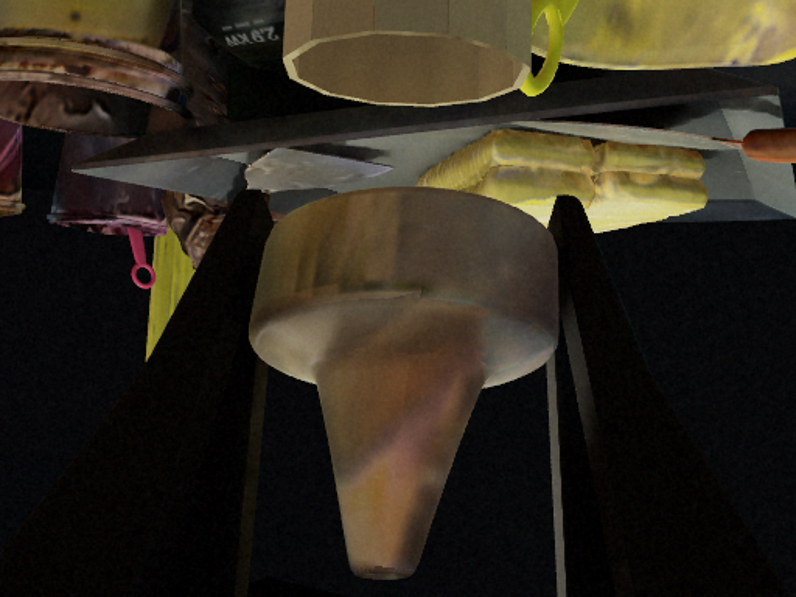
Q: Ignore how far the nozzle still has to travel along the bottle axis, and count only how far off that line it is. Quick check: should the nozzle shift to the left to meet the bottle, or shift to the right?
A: It should shift to the left.
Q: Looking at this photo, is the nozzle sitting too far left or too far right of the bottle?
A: It's sitting too far right.
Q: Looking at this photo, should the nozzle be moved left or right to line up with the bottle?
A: It should be moved left.
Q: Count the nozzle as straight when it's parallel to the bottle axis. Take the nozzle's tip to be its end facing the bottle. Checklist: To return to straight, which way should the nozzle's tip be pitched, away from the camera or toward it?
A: The tip should be pitched 22° toward the camera.
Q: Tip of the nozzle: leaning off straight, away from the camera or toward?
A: Away
